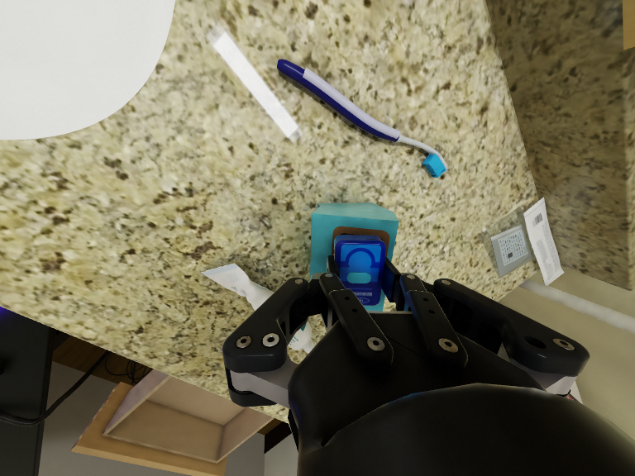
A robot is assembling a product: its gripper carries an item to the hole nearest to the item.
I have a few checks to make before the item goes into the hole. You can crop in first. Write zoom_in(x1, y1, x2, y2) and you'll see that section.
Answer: zoom_in(290, 190, 420, 320)
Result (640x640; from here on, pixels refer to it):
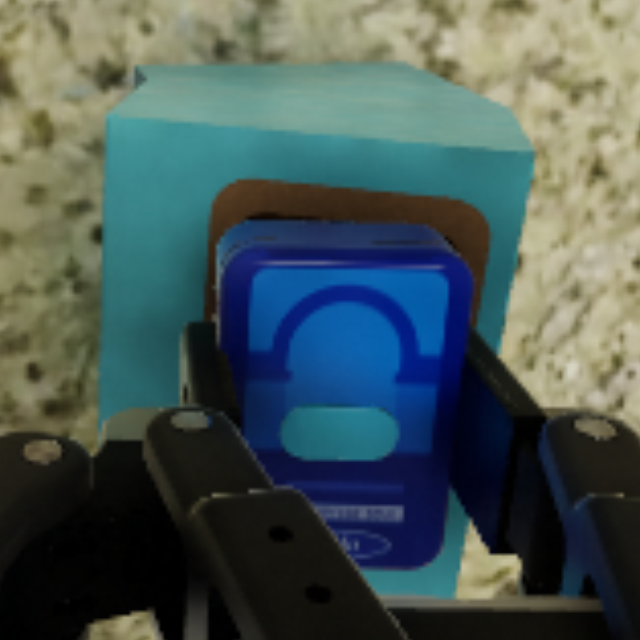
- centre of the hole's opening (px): (329, 367)
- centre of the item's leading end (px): (321, 371)
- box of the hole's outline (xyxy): [213, 209, 465, 515]
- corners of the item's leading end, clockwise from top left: (218, 217), (447, 222), (415, 513), (207, 507)
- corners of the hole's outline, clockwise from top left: (233, 209), (465, 233), (419, 515), (213, 481)
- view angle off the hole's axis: 27.1°
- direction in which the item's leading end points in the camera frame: [0.04, -0.29, 0.96]
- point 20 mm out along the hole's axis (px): (324, 423)
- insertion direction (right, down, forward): [0.23, -0.33, 0.91]
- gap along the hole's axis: 7.2 mm
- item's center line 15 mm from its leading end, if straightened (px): (316, 414)
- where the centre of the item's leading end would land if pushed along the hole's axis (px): (323, 353)
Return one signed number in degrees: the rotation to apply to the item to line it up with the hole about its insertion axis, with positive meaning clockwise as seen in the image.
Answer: 1.8
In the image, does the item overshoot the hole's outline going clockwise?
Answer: No.
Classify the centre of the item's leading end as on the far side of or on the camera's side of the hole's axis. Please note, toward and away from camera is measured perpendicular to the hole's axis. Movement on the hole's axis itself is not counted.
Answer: camera's side
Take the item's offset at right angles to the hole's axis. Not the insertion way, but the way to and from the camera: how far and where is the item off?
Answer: 2.6 mm too close to the camera
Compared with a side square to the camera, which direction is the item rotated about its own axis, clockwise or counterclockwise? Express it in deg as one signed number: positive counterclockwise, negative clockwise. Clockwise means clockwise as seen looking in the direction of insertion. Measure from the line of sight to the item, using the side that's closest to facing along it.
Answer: -21.0
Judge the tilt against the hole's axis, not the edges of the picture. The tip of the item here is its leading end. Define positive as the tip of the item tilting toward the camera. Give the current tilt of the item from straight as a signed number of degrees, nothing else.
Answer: -3.3
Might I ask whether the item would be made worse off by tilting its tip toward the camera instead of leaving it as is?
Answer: No
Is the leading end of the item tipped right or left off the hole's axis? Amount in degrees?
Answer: left, 11.1°
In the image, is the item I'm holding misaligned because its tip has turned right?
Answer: No
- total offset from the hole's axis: 3.0 mm
